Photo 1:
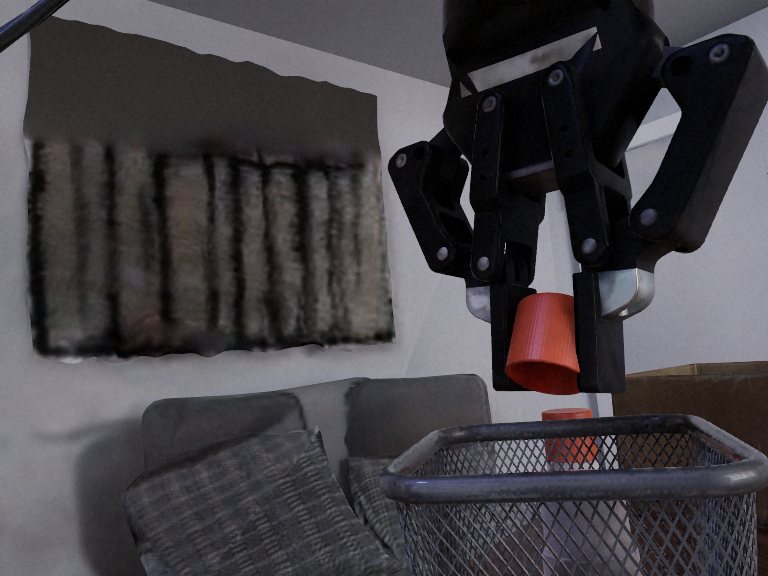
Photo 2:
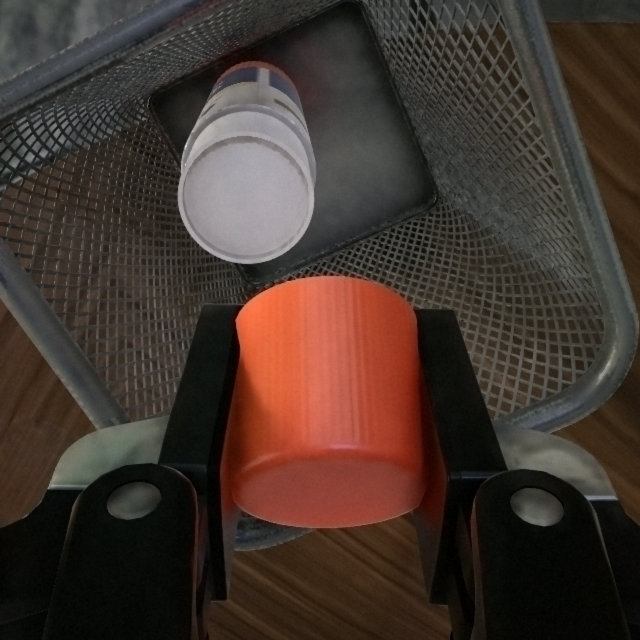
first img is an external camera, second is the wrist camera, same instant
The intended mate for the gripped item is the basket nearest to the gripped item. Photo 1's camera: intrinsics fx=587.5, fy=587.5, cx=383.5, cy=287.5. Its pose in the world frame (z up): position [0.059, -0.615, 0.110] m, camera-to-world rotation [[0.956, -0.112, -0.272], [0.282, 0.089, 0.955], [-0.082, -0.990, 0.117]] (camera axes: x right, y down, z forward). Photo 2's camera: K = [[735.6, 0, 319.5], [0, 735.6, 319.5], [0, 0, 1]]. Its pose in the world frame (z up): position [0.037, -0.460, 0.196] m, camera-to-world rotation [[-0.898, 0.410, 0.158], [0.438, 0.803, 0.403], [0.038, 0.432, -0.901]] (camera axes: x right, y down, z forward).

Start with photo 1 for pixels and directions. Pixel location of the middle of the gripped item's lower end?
(546, 378)
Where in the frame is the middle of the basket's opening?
(555, 442)
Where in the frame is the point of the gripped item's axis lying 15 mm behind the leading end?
(552, 337)
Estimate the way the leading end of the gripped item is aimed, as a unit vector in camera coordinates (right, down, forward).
[-0.27, 0.84, -0.47]
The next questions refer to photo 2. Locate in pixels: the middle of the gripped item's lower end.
(325, 330)
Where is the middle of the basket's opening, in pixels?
(315, 278)
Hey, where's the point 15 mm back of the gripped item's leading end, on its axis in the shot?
(329, 422)
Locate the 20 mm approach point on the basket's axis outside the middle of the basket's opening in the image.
(320, 329)
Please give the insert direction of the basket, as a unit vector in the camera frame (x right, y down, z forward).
[-0.04, -0.43, 0.90]
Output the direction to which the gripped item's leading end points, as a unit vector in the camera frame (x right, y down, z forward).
[-0.03, -0.82, 0.57]
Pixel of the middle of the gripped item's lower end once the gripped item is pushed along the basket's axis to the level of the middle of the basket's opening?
(320, 278)
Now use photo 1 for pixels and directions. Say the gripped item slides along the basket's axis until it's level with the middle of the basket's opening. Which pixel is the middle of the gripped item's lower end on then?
(553, 441)
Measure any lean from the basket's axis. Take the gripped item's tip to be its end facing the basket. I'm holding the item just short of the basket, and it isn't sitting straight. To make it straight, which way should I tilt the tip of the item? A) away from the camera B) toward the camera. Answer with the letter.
A
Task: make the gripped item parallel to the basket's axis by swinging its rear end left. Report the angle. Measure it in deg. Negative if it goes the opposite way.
13
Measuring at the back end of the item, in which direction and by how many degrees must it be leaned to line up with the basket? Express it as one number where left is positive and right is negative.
+13°
